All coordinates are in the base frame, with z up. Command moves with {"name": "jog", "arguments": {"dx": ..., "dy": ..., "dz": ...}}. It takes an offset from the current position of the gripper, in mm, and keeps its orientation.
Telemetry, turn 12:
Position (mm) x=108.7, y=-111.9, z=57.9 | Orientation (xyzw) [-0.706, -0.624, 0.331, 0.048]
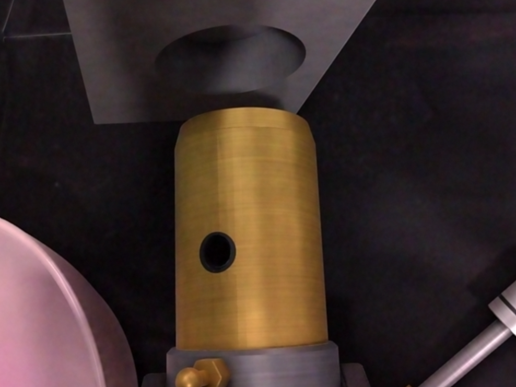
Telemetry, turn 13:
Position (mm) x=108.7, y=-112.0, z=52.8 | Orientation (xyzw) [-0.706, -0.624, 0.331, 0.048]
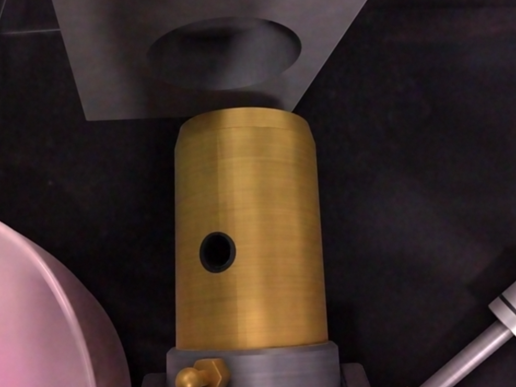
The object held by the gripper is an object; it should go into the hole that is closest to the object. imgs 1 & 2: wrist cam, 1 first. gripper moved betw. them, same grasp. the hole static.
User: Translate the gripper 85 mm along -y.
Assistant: {"name": "jog", "arguments": {"dx": 0.0, "dy": -85.0, "dz": 0.0}}
